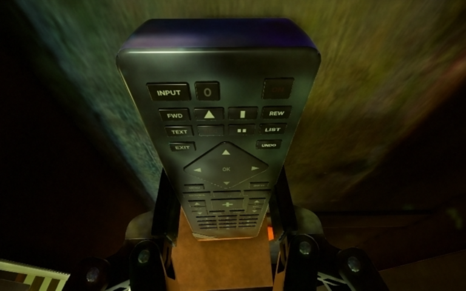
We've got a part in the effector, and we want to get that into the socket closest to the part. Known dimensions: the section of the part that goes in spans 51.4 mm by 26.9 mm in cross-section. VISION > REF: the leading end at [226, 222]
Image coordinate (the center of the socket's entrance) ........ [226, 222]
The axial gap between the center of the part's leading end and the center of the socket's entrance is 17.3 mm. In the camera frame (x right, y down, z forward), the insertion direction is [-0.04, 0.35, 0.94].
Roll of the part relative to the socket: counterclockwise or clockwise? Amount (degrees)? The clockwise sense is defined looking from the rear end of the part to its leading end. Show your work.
Across its leading end, its midline runs from [198, 223] to [253, 221]
Matched to the socket, that would run from [198, 224] to [253, 221]
So it's rolled about 1° clockwise
Answer: clockwise, 1°

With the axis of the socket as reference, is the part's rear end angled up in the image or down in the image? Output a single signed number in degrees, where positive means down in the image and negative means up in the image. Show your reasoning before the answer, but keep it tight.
Leading end at [226, 222]
50 mm back along its center line: [225, 199]
If it were straight, that would be at [227, 221]
The difference has a component of 23.1 px up in the image
At about 1.57 px/mm, that's 23.1 / 1.57 = 14.7 mm
Its rear end leans asin(14.7 / 50) = 17° that way, so its leading end points down in the image
Answer: -17

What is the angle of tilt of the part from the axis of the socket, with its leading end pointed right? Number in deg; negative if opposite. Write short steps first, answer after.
Leading end at [226, 222]
50 mm back along its center line: [225, 199]
If it were straight, that would be at [227, 221]
The difference has a component of 1.8 px left
At about 1.51 px/mm, that's 1.8 / 1.51 = 1.2 mm
Its rear end leans asin(1.2 / 50) = 1° that way, so its leading end points right
Answer: 1
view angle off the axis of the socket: 1°
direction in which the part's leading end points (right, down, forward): [-0.01, 0.61, 0.79]
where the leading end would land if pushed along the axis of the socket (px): [226, 222]
